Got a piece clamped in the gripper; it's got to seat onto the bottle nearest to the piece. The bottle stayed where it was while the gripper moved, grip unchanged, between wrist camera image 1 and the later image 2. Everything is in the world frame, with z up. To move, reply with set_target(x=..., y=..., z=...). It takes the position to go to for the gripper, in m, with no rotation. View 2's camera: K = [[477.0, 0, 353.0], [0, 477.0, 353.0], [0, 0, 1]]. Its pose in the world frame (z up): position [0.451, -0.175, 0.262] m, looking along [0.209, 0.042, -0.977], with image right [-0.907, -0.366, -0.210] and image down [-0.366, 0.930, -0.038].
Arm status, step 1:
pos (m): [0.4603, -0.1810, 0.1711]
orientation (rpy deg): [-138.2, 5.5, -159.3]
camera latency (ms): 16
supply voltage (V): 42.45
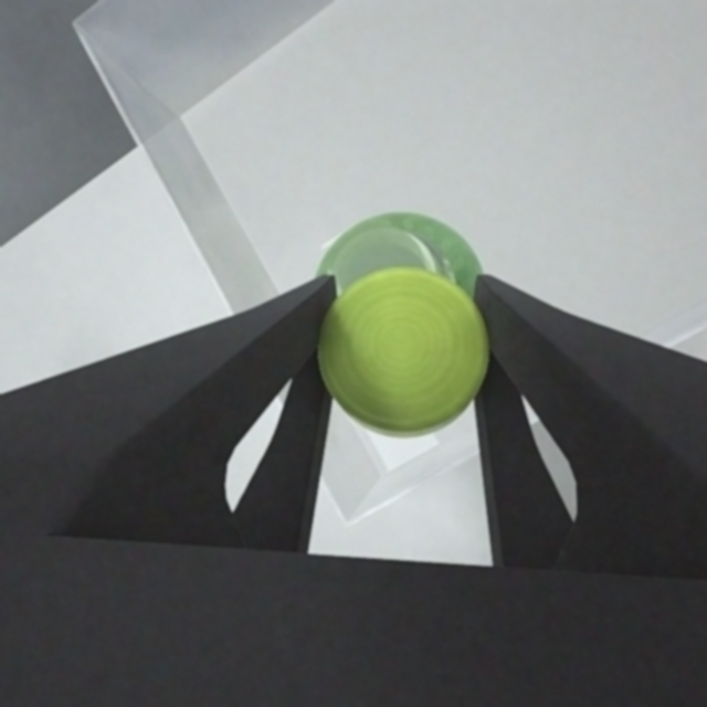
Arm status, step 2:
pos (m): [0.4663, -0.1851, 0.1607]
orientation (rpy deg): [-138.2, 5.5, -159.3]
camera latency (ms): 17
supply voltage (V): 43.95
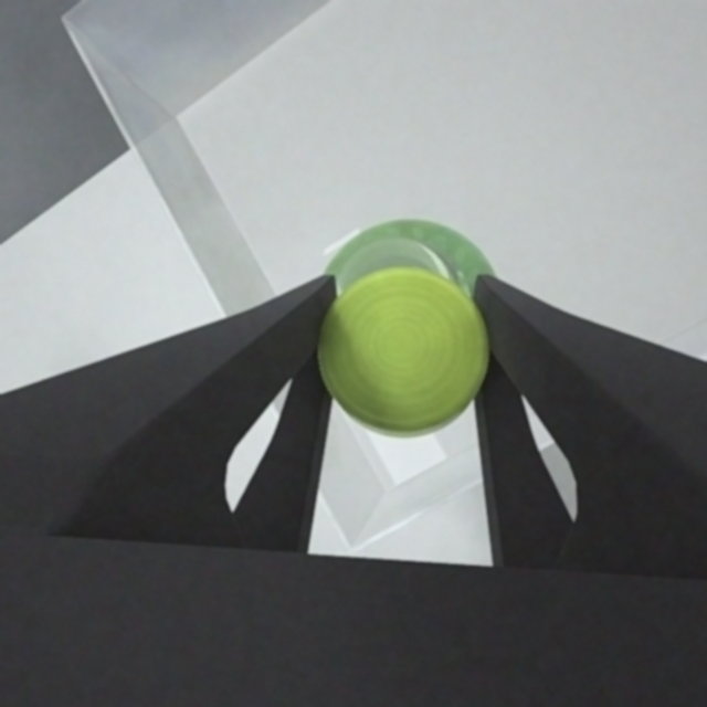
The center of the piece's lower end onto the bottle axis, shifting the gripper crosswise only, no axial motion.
set_target(x=0.4778, y=-0.1983, z=0.1607)
